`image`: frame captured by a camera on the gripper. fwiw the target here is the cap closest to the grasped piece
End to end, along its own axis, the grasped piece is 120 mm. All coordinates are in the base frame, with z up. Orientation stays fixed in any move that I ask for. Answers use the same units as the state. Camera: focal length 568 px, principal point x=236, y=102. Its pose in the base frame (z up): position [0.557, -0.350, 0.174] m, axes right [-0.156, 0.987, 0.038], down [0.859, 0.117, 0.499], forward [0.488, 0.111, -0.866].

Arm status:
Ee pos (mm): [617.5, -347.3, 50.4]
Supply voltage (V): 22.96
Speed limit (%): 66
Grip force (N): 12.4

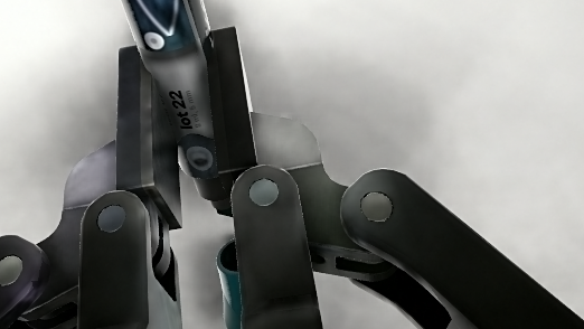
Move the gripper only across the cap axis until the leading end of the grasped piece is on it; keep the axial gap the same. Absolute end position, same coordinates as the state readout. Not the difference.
[617.9, -348.2, 48.2]
